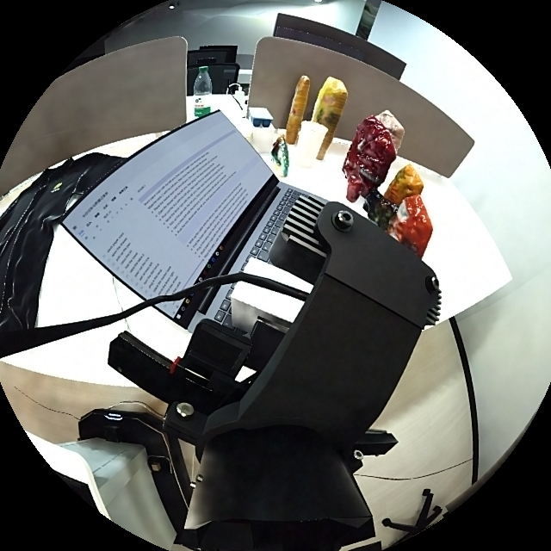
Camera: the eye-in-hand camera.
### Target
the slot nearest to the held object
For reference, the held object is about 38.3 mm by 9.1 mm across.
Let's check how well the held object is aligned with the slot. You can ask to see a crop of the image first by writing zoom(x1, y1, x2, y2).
zoom(240, 290, 340, 390)
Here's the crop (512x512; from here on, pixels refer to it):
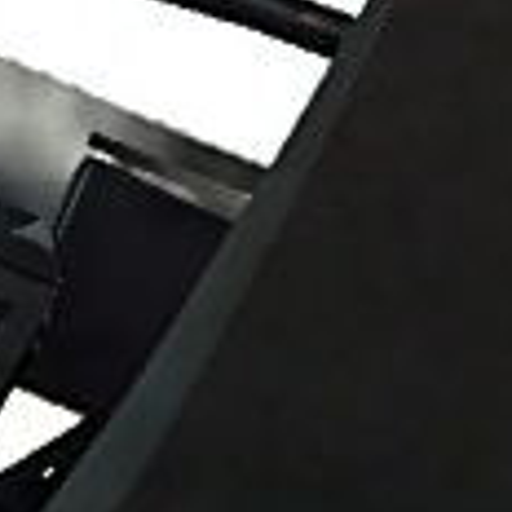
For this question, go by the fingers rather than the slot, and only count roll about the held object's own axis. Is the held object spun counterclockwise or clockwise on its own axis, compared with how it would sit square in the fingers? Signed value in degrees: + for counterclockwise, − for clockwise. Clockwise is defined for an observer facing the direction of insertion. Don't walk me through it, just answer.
-1
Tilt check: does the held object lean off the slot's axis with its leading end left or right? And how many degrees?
1° left
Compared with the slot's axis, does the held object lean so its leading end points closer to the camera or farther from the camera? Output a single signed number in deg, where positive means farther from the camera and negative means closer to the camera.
7
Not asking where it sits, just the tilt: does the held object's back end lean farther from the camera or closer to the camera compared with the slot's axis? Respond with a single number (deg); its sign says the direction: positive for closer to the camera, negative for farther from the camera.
7
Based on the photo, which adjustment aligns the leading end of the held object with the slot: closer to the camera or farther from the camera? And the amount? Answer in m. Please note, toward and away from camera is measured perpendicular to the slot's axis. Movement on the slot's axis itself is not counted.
Unclear from this view: somewhere between 0.0010 m closer and 0.0100 m farther. A closer look or another angle would help.
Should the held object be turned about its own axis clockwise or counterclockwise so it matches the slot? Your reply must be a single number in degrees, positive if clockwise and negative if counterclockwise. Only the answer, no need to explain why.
-9
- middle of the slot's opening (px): (190, 180)
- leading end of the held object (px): (180, 206)
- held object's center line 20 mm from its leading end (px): (141, 310)
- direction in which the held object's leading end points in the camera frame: [0.31, -0.73, 0.61]
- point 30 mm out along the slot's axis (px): (130, 336)
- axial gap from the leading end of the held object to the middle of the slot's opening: 0.0064 m
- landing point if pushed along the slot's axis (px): (192, 173)
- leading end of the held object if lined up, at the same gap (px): (178, 213)
